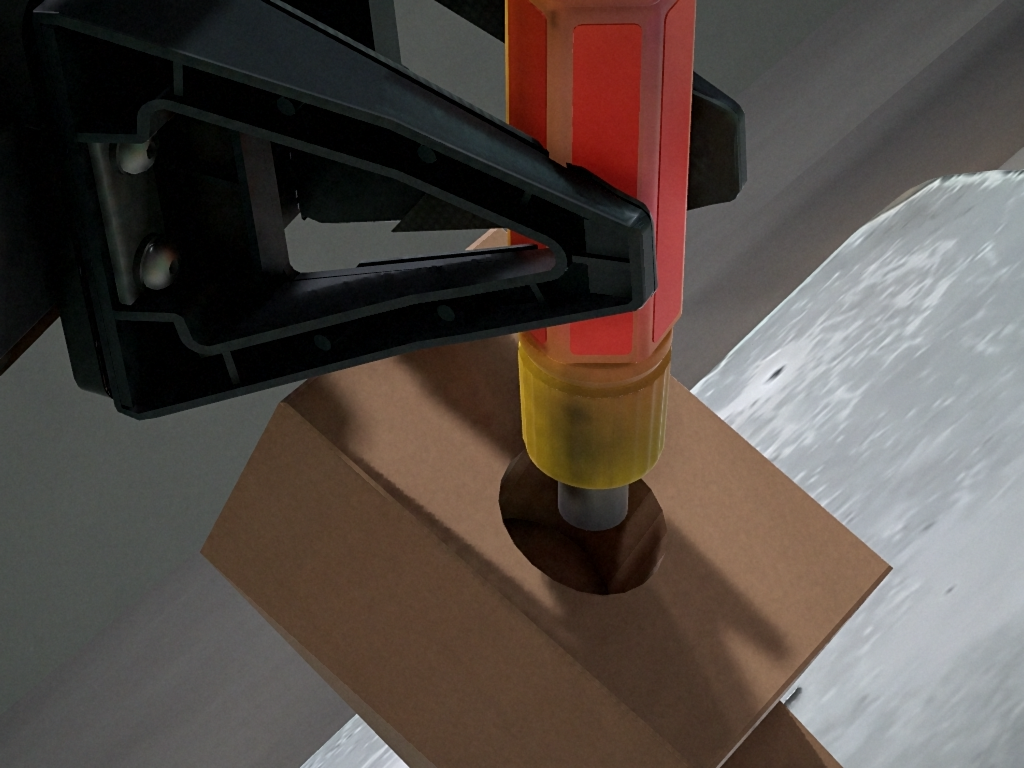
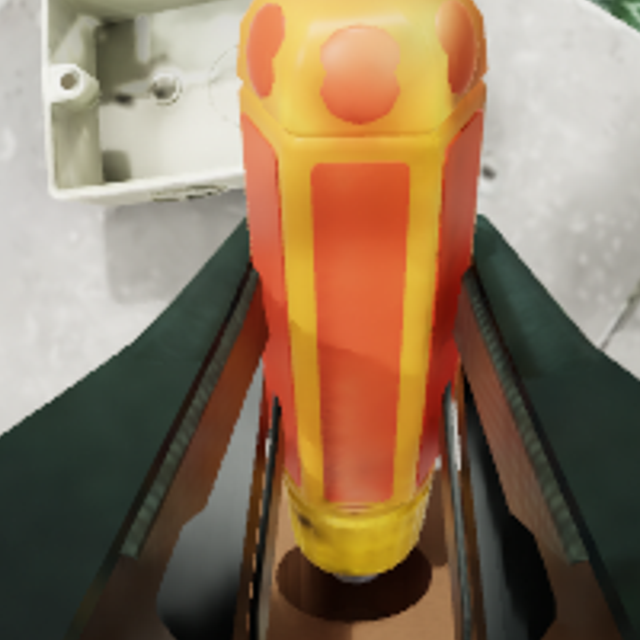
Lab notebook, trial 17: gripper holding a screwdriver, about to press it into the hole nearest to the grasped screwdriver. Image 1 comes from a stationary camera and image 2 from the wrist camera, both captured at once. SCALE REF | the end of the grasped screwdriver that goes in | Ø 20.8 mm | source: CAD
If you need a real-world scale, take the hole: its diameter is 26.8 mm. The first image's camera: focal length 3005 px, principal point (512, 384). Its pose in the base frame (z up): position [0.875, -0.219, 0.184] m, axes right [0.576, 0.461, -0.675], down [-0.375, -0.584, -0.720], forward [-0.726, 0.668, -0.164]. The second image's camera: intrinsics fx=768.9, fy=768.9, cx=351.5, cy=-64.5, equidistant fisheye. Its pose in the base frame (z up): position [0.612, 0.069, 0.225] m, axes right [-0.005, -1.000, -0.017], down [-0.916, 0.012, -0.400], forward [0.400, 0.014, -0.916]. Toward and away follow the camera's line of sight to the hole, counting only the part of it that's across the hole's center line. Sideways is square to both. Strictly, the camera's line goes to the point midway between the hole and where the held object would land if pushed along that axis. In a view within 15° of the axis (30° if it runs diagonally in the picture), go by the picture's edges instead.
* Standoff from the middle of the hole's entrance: 3 mm
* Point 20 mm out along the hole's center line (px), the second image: (353, 487)
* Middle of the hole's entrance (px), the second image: (354, 573)
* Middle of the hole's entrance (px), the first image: (583, 516)
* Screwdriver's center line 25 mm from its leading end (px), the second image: (356, 491)
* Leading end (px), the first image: (592, 510)
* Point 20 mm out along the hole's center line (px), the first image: (635, 441)
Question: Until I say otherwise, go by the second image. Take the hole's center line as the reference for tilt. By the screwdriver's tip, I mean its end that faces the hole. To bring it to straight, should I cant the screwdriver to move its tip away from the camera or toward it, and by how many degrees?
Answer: Tip toward the camera, 24°
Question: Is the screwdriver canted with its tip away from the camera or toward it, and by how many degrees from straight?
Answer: Tip away from the camera, 24°
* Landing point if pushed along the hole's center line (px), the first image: (585, 520)
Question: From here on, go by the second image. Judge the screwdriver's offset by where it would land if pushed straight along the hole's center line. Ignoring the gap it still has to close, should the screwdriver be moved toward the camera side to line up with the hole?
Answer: Yes
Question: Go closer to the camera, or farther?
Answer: Closer.
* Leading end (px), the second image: (356, 560)
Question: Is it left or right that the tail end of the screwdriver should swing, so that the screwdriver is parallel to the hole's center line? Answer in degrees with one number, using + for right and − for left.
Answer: 0
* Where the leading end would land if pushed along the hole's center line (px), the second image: (356, 571)
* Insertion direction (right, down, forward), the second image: [0.01, 0.99, -0.12]
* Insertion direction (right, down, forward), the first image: [-0.36, 0.57, 0.74]
